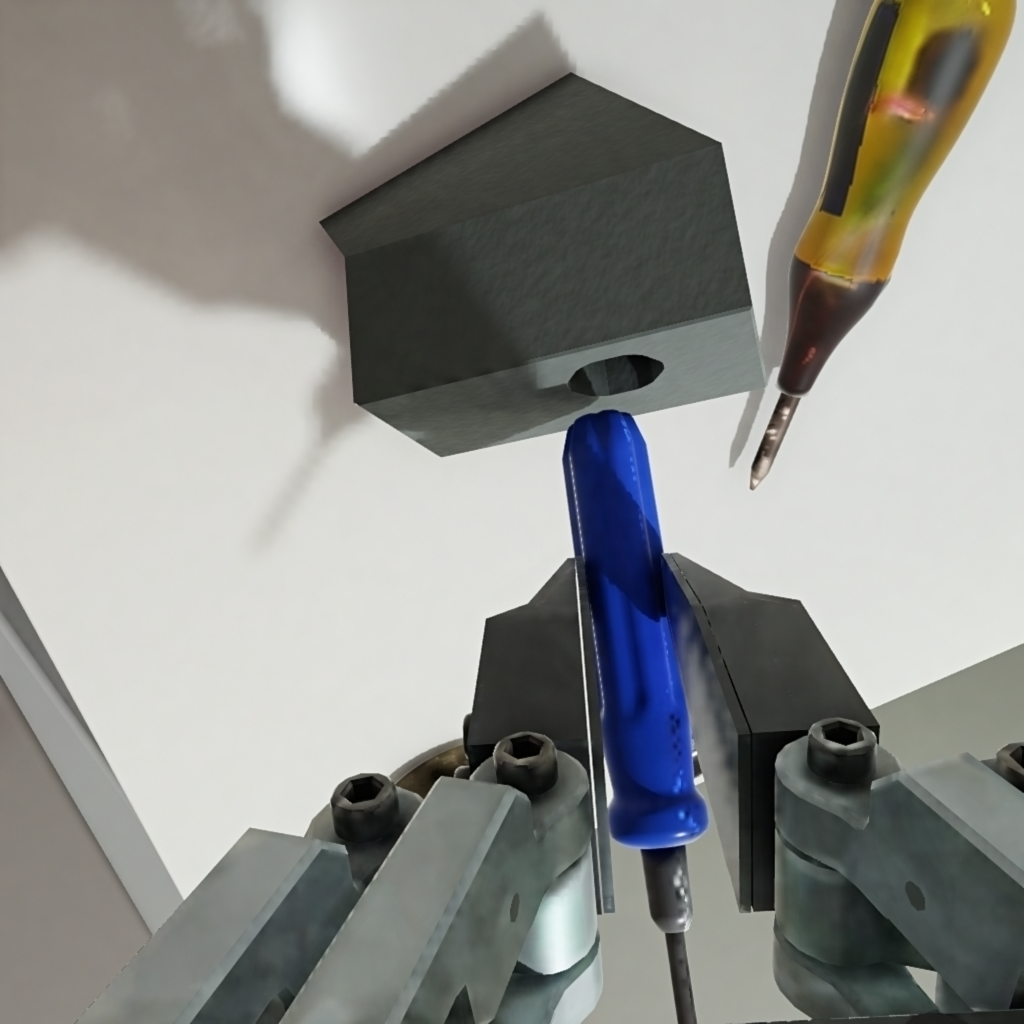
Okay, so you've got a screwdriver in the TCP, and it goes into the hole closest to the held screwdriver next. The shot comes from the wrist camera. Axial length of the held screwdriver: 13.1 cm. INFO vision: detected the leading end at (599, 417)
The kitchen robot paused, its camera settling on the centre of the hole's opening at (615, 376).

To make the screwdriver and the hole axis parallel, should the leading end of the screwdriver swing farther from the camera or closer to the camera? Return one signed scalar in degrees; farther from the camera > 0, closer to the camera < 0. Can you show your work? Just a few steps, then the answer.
If it were straight, the screwdriver would be seen about 70° from end-on
It's seen about 71° from end-on
Its back end leans 71 - 70 = 1° farther from the camera, so its leading end points closer to the camera
=> 1

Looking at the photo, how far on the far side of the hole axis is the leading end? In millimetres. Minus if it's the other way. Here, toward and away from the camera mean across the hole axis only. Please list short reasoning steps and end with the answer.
Leading end at (599, 417), hole at (615, 376)
Gap along the axis ≈ 5.7 mm
Pushed straight in, it lands at (595, 385)
Its miss has a component of 6.1 px farther from the camera
Scale that way ≈ 2.28 px/mm
Offset = 6.1 / 2.28 = 2.7 mm
=> 2.7

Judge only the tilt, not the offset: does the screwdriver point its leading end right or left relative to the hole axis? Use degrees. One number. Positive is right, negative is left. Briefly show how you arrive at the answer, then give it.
Leading end at (599, 417)
50 mm back along its center line: (644, 724)
If it were straight, that would be at (641, 724)
The difference has a component of 2.9 px right
At about 6.58 px/mm, that's 2.9 / 6.58 = 0.4 mm
Its back end leans asin(0.4 / 50) = 0° that way
=> 0

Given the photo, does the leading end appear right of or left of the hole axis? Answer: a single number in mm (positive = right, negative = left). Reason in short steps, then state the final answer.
Leading end at (599, 417), hole at (615, 376)
Gap along the axis ≈ 5.7 mm
Pushed straight in, it lands at (595, 385)
Its miss has a component of 21.3 px left
Scale that way ≈ 6.05 px/mm
Offset = 21.3 / 6.05 = 3.5 mm
=> -3.5
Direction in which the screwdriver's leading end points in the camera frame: [-0.11, -0.97, 0.23]
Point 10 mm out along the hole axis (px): (623, 433)
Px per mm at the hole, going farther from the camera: 2.3
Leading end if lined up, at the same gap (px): (619, 409)
